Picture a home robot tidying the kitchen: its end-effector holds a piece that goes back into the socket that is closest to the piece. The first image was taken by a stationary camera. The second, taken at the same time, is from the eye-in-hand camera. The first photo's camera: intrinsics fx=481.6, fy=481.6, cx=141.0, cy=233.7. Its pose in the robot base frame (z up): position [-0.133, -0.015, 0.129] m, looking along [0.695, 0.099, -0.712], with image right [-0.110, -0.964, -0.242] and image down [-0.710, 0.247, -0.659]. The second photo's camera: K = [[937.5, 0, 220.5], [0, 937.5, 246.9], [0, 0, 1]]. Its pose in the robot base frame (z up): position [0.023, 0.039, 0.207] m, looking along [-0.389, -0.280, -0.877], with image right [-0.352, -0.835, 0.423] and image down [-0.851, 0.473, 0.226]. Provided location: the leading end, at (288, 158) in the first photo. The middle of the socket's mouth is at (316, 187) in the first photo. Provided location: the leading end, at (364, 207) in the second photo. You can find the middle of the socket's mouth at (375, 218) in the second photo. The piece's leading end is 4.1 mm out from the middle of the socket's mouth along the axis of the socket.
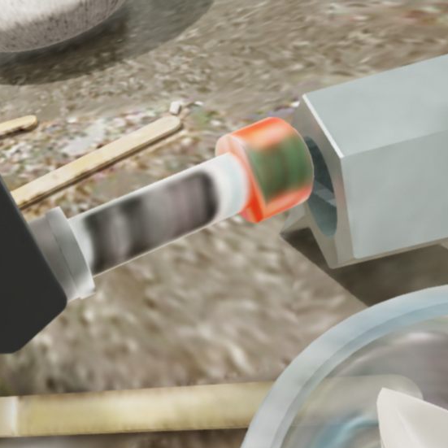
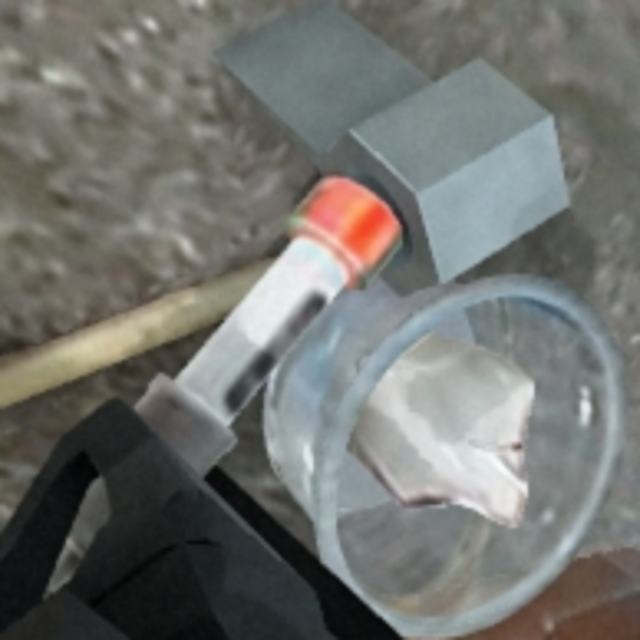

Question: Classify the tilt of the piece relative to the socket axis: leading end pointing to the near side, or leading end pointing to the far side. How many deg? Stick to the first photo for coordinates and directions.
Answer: 17° to the far side

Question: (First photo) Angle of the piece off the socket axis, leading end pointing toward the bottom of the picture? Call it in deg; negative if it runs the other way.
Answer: -8

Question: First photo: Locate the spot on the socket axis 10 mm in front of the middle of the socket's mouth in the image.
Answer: (271, 199)

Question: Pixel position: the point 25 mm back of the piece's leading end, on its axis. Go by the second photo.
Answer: (284, 303)

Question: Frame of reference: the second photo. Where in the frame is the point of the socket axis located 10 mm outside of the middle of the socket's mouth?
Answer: (336, 241)

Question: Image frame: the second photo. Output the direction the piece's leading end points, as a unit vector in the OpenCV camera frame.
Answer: [0.64, -0.73, 0.23]

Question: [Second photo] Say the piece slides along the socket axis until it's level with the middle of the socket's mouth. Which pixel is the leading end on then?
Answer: (381, 197)

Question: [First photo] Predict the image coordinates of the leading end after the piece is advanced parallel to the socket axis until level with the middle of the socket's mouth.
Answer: (307, 153)
